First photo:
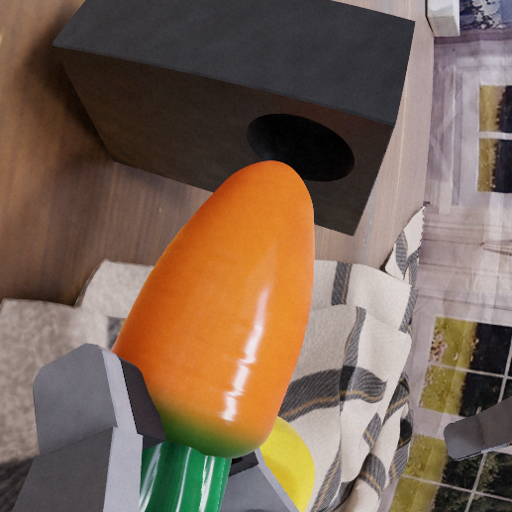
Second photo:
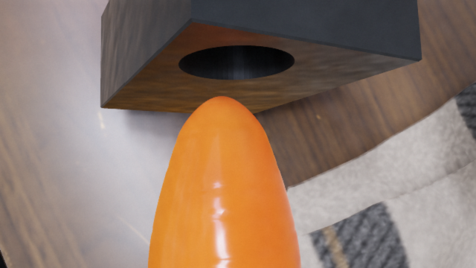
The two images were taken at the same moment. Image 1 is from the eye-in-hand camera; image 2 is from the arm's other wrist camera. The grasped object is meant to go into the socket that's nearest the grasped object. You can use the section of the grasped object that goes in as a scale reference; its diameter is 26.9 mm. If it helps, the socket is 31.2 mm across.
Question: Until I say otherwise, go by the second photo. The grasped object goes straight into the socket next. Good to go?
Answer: No. Shift the grasped object 4 mm to the right. Then guide it straight in.
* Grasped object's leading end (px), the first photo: (281, 166)
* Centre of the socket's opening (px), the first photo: (299, 150)
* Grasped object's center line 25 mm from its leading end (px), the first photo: (248, 251)
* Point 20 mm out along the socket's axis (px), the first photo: (276, 212)
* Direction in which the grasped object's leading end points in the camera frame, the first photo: [0.38, -0.83, 0.40]
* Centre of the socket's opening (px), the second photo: (236, 65)
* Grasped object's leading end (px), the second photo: (221, 96)
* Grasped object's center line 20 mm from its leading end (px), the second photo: (222, 172)
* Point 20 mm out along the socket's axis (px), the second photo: (238, 139)
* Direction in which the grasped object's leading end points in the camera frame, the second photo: [-0.02, -0.99, 0.13]
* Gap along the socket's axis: 8 mm
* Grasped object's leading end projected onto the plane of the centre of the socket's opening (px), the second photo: (220, 66)
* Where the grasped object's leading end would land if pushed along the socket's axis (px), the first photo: (291, 140)

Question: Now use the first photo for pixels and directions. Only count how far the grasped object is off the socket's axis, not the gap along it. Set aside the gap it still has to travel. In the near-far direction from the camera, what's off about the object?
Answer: It's too near the camera.

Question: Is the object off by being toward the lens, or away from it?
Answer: Toward the lens, 3 mm.
